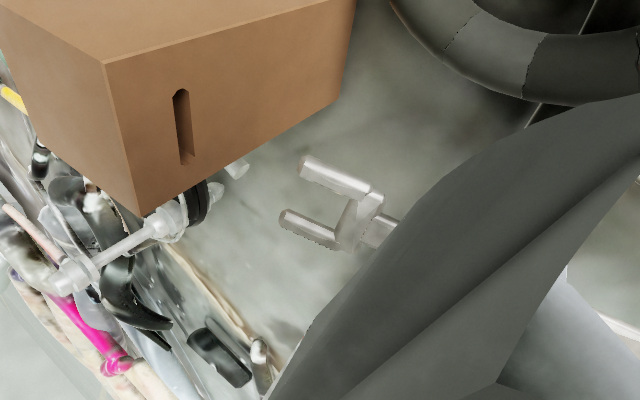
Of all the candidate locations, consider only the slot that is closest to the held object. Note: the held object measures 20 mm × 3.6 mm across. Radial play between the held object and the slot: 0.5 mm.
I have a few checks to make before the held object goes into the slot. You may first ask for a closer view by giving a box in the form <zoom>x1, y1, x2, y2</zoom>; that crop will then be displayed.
<zoom>100, 60, 390, 350</zoom>
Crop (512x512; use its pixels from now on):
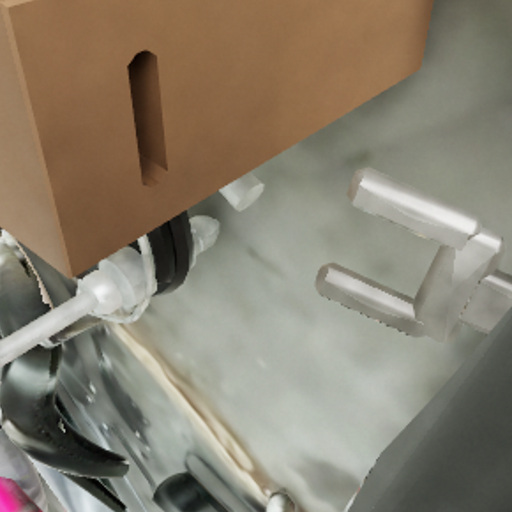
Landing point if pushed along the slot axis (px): [162, 128]

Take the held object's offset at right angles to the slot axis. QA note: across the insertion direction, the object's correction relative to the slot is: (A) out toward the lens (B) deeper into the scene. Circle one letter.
A

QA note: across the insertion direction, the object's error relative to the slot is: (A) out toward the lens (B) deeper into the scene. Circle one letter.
B
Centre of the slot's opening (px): [149, 123]

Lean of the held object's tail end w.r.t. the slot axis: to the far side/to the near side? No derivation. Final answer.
Far side

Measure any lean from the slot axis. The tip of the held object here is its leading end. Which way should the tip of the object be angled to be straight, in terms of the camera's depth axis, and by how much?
Away from the camera, 19°

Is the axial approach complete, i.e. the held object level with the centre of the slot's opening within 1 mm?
No
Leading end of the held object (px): [333, 231]

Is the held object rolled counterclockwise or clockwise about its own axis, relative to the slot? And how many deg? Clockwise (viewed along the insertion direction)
Clockwise, 8 degrees
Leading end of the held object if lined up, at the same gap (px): [324, 228]
